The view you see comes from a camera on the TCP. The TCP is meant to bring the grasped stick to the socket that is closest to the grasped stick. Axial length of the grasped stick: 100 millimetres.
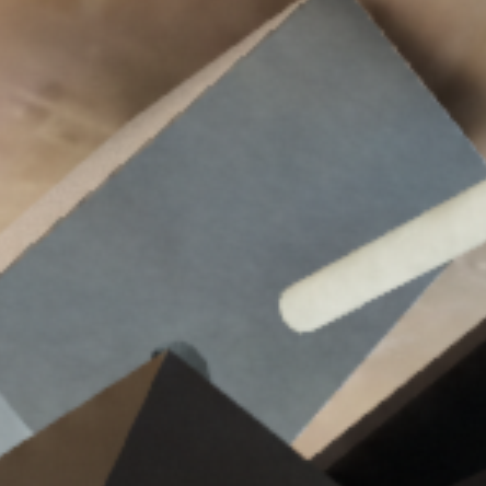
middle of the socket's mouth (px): [180, 374]
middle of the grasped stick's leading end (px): [299, 309]
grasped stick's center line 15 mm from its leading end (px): [390, 260]
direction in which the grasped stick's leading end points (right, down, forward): [-0.56, 0.38, 0.74]
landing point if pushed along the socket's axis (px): [228, 347]
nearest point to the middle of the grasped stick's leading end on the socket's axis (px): [250, 337]

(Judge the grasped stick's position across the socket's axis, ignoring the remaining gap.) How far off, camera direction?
7.1 mm too far from the camera.

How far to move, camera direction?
7.1 mm toward the camera.

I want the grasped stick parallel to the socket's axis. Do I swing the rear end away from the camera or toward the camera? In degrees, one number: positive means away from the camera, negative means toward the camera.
0
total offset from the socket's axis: 0.71 cm
